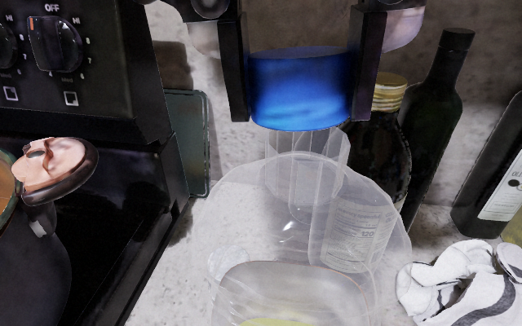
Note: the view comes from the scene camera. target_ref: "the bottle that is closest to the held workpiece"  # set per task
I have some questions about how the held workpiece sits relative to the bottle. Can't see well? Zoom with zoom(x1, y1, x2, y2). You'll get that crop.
zoom(170, 0, 360, 190)
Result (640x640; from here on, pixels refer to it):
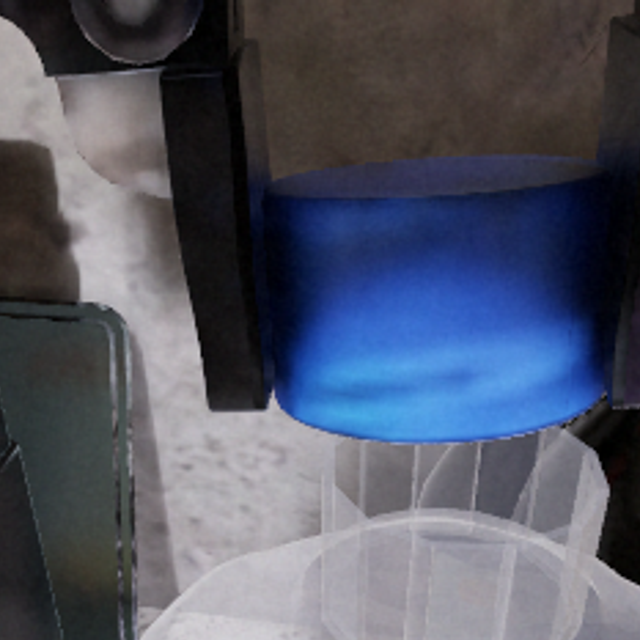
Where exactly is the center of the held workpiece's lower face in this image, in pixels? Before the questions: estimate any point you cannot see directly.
(436, 390)
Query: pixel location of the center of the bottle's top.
(462, 467)
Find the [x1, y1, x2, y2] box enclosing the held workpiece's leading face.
[276, 346, 606, 448]
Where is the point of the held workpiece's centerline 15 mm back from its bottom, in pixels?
(435, 271)
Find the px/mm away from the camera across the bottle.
4.1
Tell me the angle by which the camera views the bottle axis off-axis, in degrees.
59
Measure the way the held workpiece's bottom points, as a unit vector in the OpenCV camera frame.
[0.07, 0.89, 0.45]
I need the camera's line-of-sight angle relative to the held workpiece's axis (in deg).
72
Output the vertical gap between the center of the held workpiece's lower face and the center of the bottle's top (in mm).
7
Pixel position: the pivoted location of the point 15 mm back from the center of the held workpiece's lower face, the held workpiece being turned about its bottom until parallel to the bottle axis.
(446, 277)
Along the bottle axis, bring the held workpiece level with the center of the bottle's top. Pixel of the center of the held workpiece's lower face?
(432, 439)
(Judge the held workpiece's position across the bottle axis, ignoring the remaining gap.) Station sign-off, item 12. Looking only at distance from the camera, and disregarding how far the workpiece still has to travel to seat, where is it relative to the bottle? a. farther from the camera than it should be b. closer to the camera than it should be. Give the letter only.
a
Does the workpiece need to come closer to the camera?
Yes.
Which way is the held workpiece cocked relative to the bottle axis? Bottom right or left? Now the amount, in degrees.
5° right
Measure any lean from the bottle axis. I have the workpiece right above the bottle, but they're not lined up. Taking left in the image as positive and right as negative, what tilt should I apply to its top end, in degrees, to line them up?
-5°
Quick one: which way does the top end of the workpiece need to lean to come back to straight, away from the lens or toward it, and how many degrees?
Toward the lens, 9°
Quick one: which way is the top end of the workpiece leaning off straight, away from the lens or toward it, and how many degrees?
Away from the lens, 9°
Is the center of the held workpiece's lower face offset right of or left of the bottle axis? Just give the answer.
left
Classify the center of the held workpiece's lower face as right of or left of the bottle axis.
left
